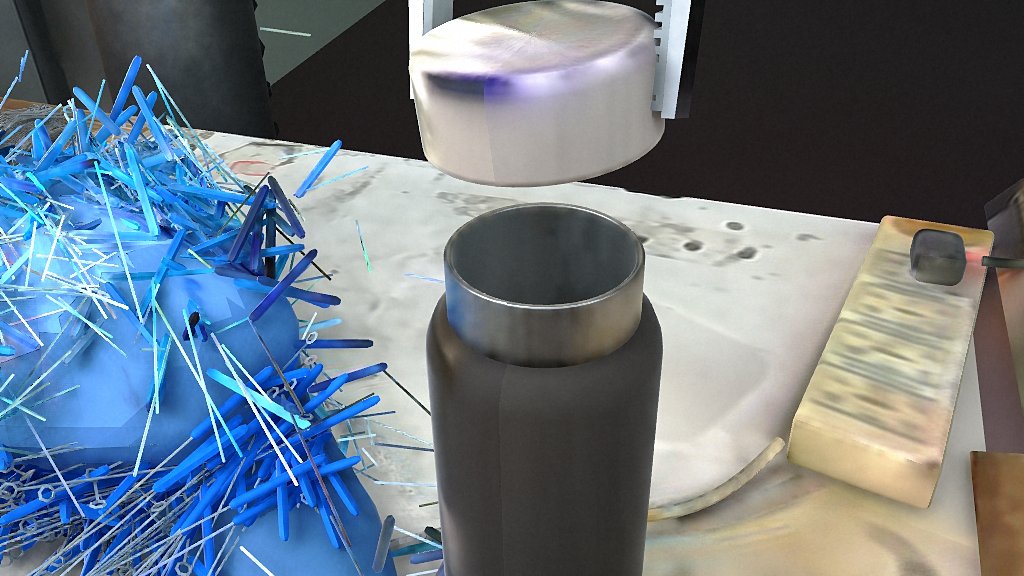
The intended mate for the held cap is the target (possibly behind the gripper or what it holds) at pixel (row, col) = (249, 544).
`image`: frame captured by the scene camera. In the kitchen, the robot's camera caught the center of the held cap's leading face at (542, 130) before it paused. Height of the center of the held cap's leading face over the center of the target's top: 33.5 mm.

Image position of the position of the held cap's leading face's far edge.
(542, 85)

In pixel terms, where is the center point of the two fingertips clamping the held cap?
(542, 103)

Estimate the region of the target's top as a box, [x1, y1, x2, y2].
[442, 200, 646, 307]

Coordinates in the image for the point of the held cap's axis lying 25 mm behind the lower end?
(534, 44)

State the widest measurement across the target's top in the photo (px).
203 px

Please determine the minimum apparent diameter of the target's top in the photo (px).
107 px

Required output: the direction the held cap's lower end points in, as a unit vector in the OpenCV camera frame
[0.11, 0.83, 0.55]

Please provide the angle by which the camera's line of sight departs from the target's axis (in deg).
58°

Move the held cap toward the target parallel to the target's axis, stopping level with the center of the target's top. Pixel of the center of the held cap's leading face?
(542, 232)

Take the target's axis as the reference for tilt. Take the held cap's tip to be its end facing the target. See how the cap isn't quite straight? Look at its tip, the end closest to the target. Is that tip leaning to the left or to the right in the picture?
Right

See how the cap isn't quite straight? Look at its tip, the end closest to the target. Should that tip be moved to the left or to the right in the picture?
Left

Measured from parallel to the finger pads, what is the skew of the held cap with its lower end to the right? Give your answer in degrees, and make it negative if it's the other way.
-1

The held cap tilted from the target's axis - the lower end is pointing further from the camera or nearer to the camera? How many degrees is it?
0°

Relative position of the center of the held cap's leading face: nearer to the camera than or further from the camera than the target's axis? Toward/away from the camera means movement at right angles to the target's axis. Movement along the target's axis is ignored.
Further

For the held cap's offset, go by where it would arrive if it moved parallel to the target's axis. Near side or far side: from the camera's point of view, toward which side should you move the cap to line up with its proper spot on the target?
Near side
